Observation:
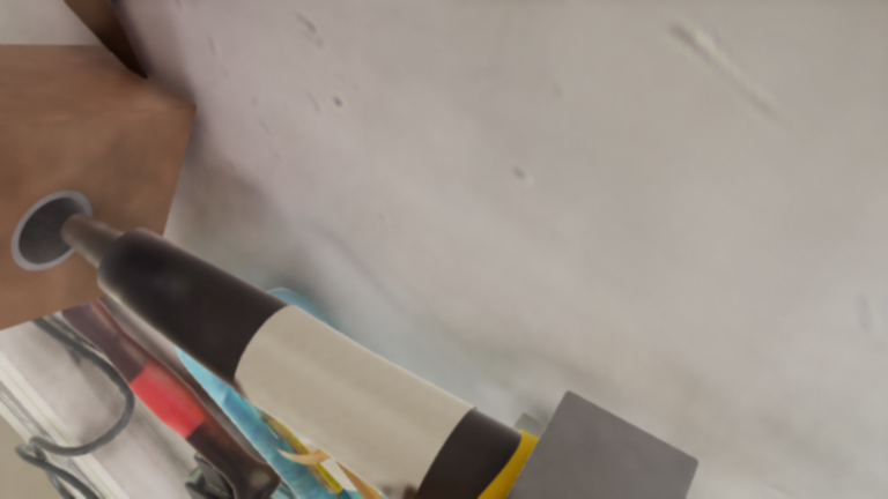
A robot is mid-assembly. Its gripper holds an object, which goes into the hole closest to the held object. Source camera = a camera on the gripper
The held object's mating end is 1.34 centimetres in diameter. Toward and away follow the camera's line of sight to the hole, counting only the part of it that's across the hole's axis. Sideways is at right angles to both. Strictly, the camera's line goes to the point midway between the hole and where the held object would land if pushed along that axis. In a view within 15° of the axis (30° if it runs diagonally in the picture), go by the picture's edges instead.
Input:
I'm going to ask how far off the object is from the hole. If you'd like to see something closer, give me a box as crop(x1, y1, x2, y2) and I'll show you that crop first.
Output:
crop(0, 40, 390, 430)
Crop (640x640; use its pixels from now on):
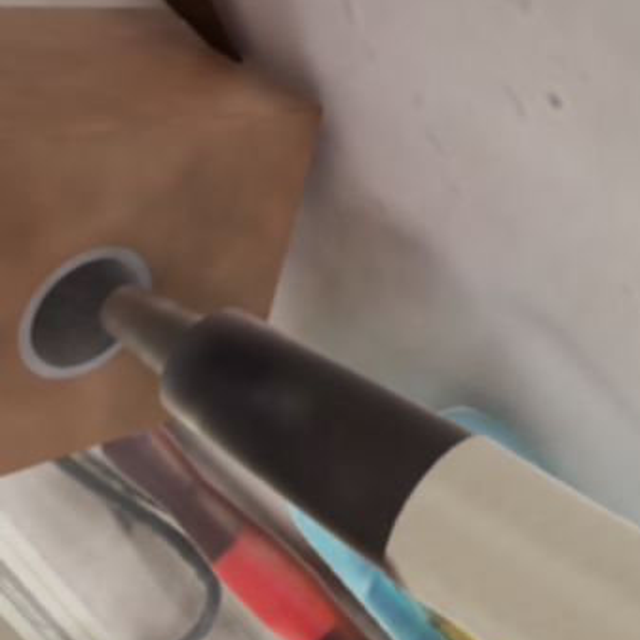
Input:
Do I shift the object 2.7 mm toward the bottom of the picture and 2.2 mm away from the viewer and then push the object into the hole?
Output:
Not yet. Tilt the object's back end 3 deg toward the bottom of the picture, pivoting on its leading end. Then make that move, and slide it straight in.
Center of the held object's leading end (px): [122, 307]
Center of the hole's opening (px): [87, 313]
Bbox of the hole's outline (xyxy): [30, 258, 140, 367]
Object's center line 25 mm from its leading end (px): [293, 415]
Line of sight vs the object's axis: 53 deg
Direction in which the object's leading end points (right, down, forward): [-0.84, -0.46, 0.27]
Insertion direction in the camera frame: [-0.82, -0.49, 0.30]
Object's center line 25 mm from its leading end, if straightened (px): [284, 422]
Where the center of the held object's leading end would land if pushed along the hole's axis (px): [92, 286]
